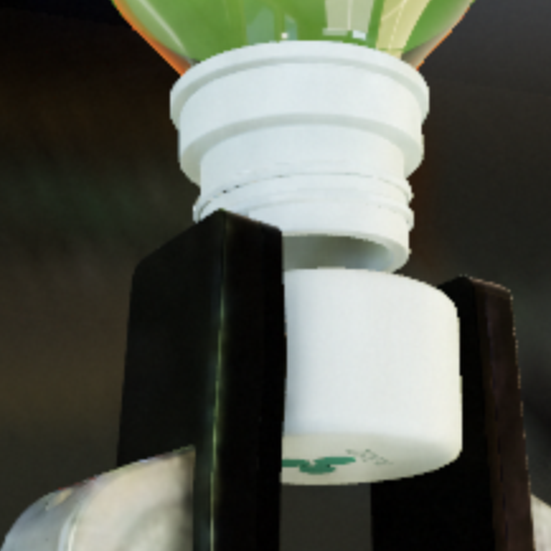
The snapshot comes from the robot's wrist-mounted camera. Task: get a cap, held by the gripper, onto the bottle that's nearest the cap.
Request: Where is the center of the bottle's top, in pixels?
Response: [305, 263]

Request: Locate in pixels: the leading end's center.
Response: [329, 310]

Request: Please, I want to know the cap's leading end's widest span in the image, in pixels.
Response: 256 px

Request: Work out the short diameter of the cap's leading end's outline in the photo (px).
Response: 83 px

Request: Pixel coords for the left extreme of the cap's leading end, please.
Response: [200, 311]

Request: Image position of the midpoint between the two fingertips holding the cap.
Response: [330, 273]

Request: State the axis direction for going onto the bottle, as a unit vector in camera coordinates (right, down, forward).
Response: [-0.07, -0.91, 0.41]

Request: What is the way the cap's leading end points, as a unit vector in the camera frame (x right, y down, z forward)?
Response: [-0.03, -0.88, 0.47]

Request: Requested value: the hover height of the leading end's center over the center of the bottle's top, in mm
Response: 6 mm

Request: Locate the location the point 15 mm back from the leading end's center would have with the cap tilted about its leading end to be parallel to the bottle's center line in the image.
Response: [334, 441]

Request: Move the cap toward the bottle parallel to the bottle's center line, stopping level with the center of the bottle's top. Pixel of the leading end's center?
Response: [327, 261]

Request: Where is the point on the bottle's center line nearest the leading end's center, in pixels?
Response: [307, 311]

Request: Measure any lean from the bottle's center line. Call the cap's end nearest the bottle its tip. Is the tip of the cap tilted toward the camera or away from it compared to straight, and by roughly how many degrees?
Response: Away from the camera, 4°

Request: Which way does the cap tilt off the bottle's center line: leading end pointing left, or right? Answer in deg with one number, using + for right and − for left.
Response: 3

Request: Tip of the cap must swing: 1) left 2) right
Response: 1
